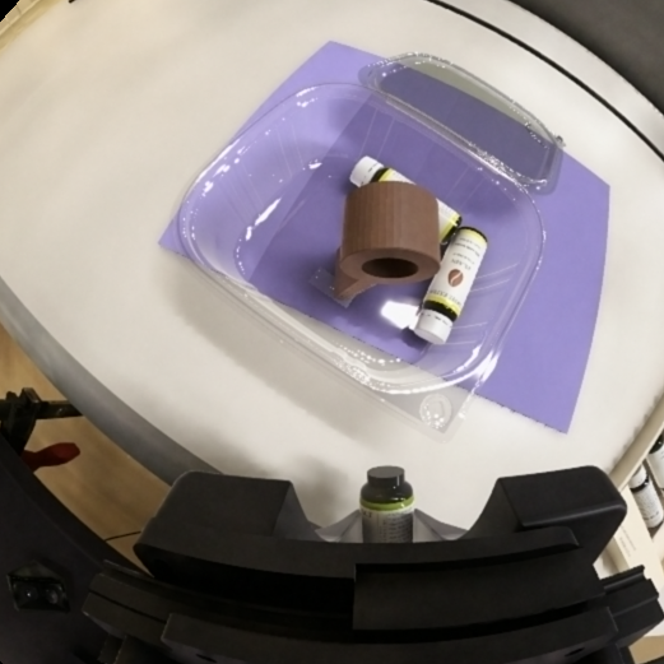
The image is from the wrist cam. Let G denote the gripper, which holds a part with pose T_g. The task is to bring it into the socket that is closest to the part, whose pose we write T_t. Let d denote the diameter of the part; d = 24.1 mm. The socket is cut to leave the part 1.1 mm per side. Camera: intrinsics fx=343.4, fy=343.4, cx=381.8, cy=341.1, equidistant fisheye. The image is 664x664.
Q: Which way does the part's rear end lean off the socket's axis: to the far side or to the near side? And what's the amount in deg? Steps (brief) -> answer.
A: Leading end at (385, 471)
30 mm back along its center line: (387, 531)
If it were straight, that would be at (383, 534)
The difference has a component of 2.7 px to the far side
At about 0.83 px/mm, that's 2.7 / 0.83 = 3.3 mm
Its rear end leans asin(3.3 / 30) = 6° that way, so its leading end points to the near side
Final answer: Far side, 6°

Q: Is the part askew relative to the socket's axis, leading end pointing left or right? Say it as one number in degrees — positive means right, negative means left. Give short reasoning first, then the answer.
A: Leading end at (385, 471)
30 mm back along its center line: (387, 531)
If it were straight, that would be at (383, 534)
The difference has a component of 3.9 px right
At about 2.23 px/mm, that's 3.9 / 2.23 = 1.7 mm
Its rear end leans asin(1.7 / 30) = 3° that way, so its leading end points left
Final answer: -3

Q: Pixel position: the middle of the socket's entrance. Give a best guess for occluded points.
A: (390, 268)

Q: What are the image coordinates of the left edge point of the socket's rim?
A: (361, 268)

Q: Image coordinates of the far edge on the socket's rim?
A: (389, 278)

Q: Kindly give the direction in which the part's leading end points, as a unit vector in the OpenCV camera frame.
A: [-0.03, -1.00, 0.05]

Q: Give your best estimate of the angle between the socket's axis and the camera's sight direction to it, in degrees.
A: 69°

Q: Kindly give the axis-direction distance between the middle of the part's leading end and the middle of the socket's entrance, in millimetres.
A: 90.2 mm

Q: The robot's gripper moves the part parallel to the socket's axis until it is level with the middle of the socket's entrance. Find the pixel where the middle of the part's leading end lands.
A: (390, 268)
